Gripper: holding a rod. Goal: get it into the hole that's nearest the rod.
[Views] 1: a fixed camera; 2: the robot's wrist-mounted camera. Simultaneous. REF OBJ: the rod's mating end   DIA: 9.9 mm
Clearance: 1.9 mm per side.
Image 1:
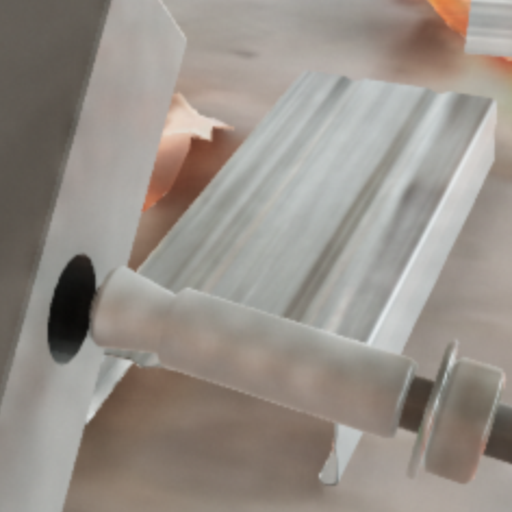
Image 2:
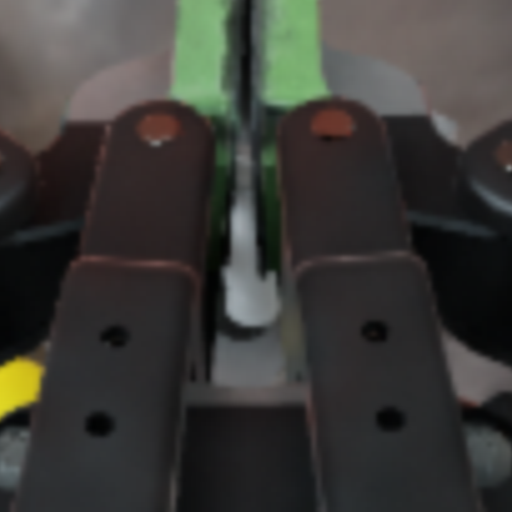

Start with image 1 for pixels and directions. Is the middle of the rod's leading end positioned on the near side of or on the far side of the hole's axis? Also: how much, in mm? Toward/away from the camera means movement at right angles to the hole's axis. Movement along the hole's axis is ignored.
3 mm to the near side

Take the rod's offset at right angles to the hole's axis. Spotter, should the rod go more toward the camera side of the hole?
No

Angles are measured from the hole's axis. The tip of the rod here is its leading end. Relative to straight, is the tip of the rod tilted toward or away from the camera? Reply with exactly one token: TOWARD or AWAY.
TOWARD

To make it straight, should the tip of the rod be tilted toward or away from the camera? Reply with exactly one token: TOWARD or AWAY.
AWAY

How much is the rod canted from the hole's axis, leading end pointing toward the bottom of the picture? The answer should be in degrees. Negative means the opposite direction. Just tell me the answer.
-6

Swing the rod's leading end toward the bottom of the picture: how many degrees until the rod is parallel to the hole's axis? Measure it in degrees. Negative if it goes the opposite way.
6
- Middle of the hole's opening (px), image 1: (72, 309)
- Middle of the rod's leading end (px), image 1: (96, 301)
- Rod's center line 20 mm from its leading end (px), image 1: (256, 353)
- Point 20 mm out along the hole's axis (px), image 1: (227, 343)
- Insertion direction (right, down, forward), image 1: [-0.92, -0.21, 0.32]
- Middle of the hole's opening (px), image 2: (241, 309)
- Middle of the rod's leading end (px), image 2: (252, 311)
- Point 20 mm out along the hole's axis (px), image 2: (246, 255)
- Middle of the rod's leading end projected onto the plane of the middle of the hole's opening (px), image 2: (251, 320)
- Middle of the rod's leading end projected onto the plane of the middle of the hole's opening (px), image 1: (66, 295)
